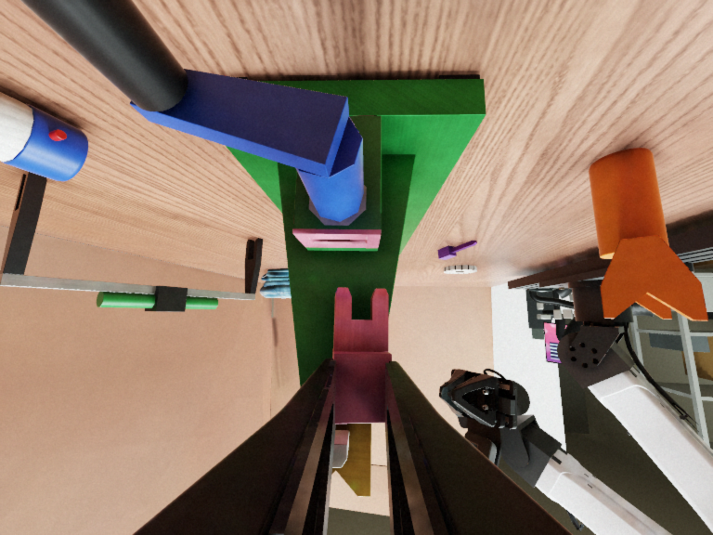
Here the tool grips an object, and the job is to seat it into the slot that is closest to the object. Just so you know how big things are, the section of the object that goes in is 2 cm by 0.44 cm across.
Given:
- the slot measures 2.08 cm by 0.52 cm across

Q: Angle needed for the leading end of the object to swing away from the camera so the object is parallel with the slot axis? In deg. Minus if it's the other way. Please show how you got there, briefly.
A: If it were straight, the object would be seen about 85° from end-on
It's seen about 85° from end-on
Its rear end leans 85 - 85 = 0°
Answer: 0
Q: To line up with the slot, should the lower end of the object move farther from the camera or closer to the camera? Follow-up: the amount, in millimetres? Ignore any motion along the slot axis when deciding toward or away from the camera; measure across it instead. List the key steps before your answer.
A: Leading end at [361, 288], slot at [339, 241]
Gap along the axis ≈ 18.4 mm
Pushed straight in, it lands at [362, 241]
Its miss has a component of 0.7 px closer to the camera
Scale that way ≈ 0.65 px/mm
Offset = 0.7 / 0.65 = 1.1 mm
Answer: farther, 1.1 mm
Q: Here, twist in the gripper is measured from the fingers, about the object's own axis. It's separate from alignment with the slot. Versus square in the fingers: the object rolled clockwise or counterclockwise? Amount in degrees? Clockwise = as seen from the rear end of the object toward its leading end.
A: clockwise, 7°
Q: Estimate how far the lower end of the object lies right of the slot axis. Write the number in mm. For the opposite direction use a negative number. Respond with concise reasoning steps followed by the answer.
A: Leading end at [361, 288], slot at [339, 241]
Gap along the axis ≈ 18.4 mm
Pushed straight in, it lands at [362, 241]
Its miss has a component of 23.3 px right
Scale that way ≈ 2.53 px/mm
Offset = 23.3 / 2.53 = 9.2 mm
Answer: 9.2
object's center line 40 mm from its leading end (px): [359, 400]
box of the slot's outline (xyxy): [311, 239, 365, 243]
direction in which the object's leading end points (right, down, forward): [0.02, -0.98, 0.17]
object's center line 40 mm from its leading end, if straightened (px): [359, 400]
